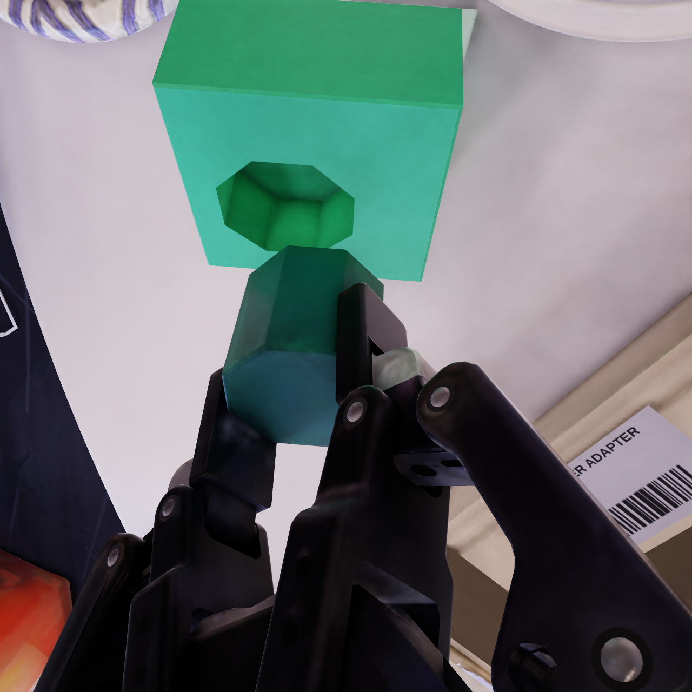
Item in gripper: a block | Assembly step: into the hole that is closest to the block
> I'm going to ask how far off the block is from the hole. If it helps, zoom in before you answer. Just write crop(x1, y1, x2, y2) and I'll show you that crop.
crop(70, 50, 480, 460)
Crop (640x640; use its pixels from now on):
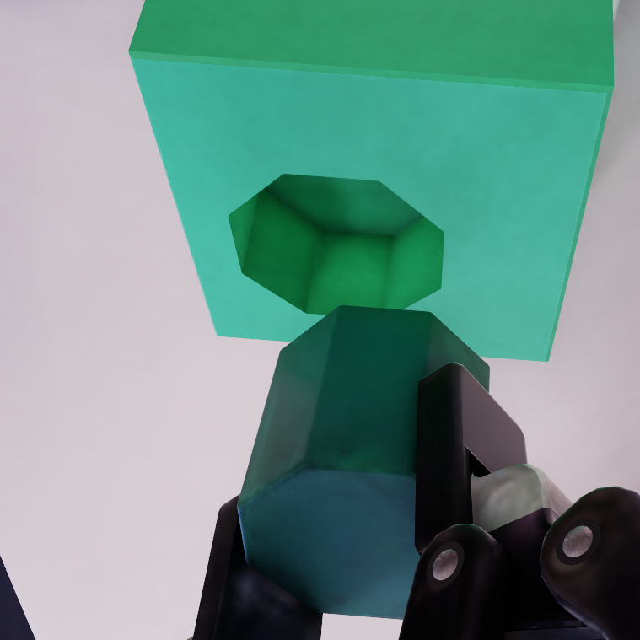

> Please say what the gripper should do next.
Tilt the block's back end 16° to the far side, pivoting on its leading end. Shift the block 12.3 mm left and 7.3 mm to the near side. Then slide it straight in.

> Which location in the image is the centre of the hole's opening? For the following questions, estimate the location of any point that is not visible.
(338, 253)

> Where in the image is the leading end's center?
(384, 389)

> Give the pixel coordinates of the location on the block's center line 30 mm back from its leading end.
(366, 508)

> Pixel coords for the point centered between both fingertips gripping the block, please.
(363, 458)

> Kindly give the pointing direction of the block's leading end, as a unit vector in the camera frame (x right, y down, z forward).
[0.07, -0.72, 0.69]

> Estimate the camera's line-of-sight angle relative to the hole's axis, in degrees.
51°

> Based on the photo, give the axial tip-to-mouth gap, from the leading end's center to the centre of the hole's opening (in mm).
24.6 mm

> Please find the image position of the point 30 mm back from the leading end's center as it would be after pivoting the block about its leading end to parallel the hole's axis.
(367, 533)

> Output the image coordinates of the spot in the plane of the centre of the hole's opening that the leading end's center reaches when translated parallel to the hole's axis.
(397, 286)
